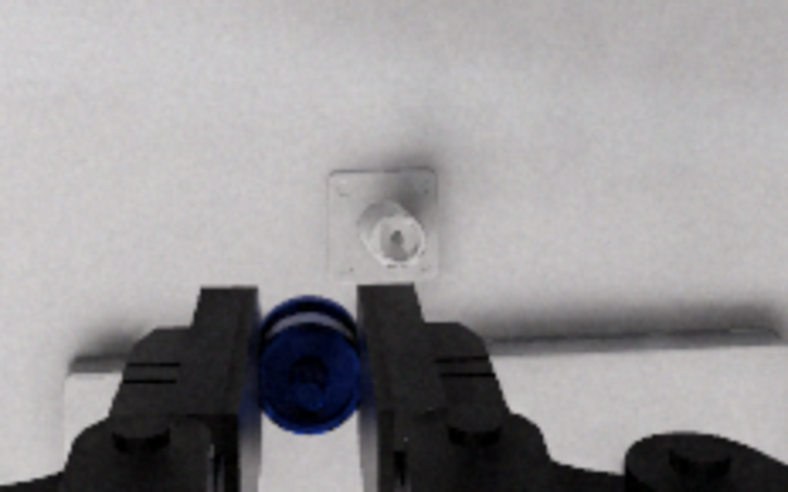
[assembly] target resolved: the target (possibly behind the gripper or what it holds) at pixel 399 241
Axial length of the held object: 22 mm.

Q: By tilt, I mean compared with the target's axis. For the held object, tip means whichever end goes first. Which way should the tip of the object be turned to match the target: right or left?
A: Left
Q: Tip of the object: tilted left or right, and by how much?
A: Right by 6°
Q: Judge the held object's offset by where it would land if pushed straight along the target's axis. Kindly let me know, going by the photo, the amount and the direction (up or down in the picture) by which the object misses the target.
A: Down, 9.2 mm
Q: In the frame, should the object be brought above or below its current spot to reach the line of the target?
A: Above
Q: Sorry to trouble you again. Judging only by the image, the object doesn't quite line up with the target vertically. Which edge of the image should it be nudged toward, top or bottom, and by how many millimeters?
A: Top, 9.2 mm
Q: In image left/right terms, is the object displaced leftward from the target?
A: Yes
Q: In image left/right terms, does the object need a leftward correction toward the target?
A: No
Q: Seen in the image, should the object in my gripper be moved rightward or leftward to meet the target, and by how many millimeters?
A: Rightward, 16.5 mm
